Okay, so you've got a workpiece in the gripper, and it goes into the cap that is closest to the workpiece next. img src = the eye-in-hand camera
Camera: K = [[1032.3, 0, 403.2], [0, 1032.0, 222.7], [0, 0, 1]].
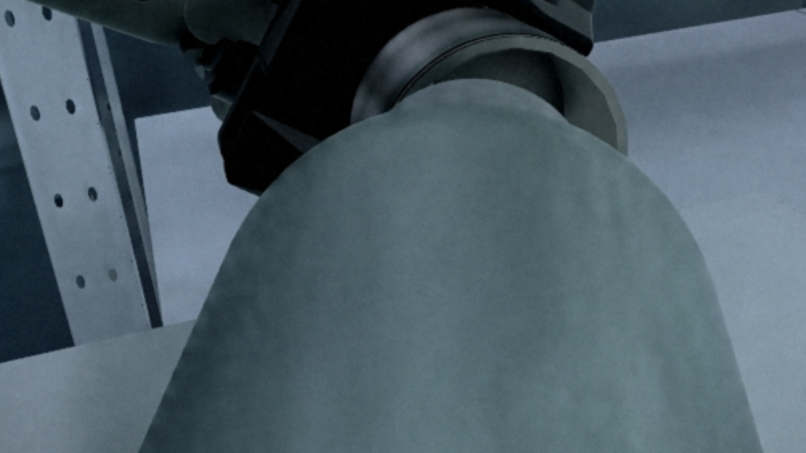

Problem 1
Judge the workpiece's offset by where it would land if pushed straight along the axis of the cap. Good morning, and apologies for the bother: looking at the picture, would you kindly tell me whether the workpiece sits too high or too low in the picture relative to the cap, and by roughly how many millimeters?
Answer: Too high, by 1 mm
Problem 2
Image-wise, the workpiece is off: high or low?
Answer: High
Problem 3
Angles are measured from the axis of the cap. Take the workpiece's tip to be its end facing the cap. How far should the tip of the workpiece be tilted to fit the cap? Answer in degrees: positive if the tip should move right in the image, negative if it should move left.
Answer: -18.8°
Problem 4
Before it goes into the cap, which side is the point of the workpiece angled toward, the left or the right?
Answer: It's angled toward the right.
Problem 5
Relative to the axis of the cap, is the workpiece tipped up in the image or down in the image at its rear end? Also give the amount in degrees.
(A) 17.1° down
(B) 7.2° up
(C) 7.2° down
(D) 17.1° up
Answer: C
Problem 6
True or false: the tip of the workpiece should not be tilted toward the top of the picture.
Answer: True
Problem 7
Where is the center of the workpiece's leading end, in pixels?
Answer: [473, 185]
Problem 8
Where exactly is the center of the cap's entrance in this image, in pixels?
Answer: [505, 166]
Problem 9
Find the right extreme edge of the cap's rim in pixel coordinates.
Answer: [618, 156]
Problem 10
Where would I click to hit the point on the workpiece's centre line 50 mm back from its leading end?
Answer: [461, 354]
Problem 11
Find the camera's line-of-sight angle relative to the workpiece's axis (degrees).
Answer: 28.7°
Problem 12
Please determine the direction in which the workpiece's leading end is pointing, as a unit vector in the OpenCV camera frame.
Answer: [0.09, -0.51, 0.85]
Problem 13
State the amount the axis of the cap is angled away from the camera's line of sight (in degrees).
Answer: 28.0°
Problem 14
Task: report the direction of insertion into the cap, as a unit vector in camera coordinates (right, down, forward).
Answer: [-0.24, -0.39, 0.89]
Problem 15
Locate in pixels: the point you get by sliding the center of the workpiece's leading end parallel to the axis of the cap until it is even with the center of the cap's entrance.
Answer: [457, 166]
